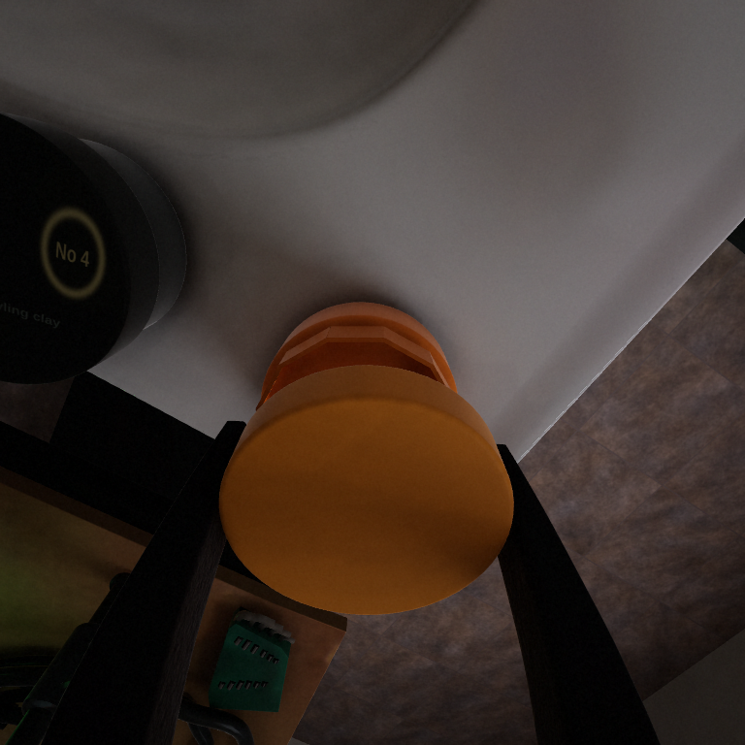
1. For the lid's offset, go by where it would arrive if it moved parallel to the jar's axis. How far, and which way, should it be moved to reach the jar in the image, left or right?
4.2 mm left

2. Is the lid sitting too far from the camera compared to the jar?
Yes

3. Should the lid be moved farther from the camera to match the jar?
No

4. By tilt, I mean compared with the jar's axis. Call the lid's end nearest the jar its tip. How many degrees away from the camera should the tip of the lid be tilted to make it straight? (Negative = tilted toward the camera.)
5.3°

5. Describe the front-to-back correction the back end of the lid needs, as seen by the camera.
Leaning toward the camera
